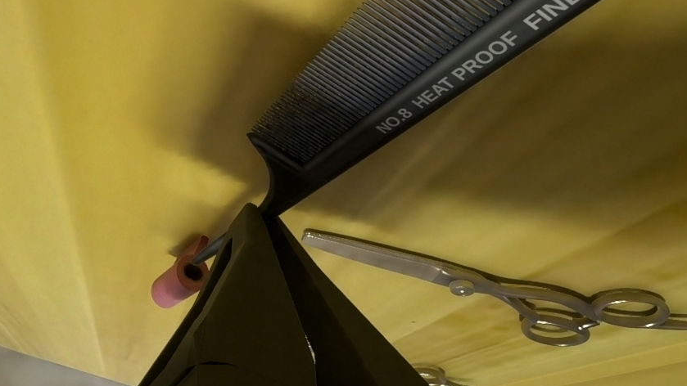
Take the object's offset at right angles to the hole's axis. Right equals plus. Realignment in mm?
2 mm

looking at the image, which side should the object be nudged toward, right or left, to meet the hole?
right

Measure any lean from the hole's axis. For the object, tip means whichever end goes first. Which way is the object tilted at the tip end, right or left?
Right

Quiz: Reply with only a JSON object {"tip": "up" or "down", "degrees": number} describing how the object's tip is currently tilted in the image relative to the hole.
{"tip": "up", "degrees": 3.8}

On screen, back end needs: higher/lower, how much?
Higher, 3.8°

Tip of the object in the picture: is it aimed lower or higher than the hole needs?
higher

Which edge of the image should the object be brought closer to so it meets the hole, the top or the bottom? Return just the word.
bottom
